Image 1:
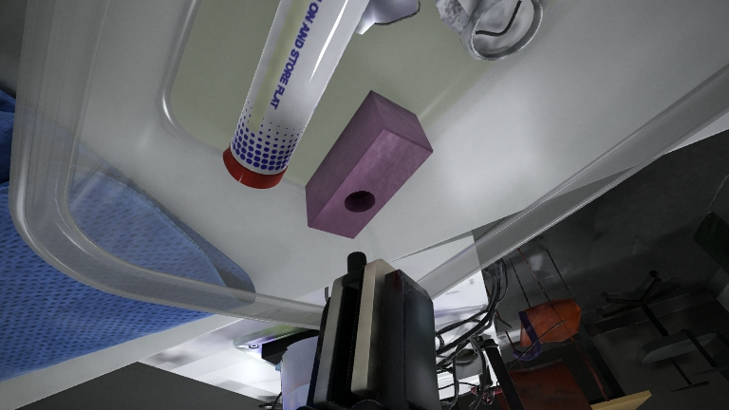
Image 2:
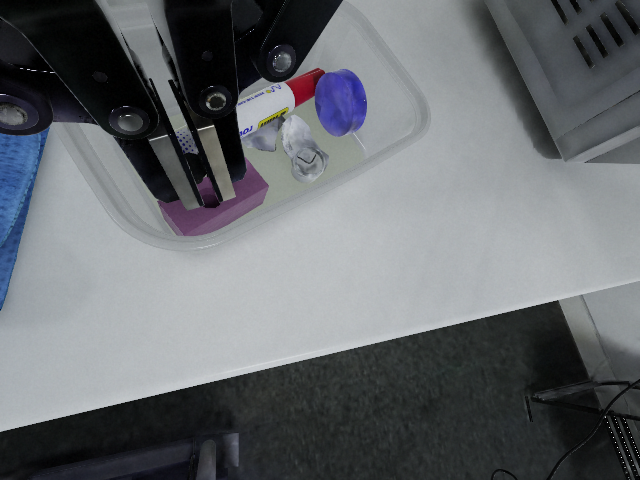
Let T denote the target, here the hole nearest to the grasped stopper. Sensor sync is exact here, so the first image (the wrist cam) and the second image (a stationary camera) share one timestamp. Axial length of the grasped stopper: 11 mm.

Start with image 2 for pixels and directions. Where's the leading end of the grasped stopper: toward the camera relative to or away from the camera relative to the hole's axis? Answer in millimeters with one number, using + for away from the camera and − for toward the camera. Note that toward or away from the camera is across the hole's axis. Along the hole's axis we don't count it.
-1.2
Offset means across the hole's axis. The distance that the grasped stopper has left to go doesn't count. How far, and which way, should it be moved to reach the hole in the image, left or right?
5.2 mm right
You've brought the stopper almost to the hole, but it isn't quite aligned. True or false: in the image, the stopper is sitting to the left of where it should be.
True
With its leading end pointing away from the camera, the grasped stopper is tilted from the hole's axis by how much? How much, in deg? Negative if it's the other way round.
3
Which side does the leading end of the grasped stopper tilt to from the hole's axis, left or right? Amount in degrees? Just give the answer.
right, 5°
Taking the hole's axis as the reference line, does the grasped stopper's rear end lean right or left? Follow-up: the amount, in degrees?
left, 5°
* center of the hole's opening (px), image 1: (359, 202)
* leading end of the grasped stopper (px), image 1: (356, 255)
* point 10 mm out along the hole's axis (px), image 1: (364, 223)
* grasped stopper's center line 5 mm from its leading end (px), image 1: (357, 269)
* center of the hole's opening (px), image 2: (209, 198)
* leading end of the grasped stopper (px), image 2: (195, 178)
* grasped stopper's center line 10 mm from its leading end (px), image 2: (191, 166)
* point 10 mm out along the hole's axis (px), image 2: (209, 188)
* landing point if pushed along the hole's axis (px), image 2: (197, 200)
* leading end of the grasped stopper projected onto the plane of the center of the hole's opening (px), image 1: (348, 209)
